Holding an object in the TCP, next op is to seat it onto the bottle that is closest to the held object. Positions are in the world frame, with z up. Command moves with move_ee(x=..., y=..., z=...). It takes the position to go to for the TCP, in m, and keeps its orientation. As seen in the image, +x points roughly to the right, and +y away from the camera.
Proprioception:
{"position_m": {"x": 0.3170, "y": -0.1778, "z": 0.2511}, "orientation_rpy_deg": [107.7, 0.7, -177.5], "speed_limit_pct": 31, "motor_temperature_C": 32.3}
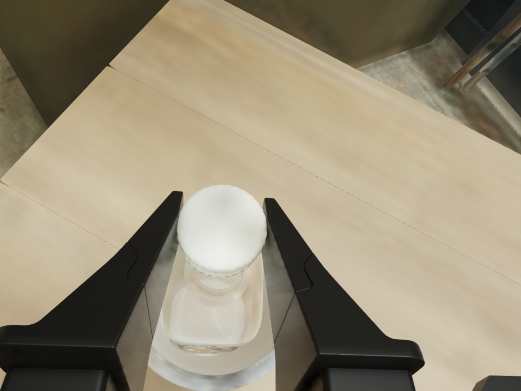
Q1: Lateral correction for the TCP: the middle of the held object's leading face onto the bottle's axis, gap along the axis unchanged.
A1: move_ee(x=0.3180, y=-0.1851, z=0.2511)
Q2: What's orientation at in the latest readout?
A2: [107.7, 0.7, -177.5]
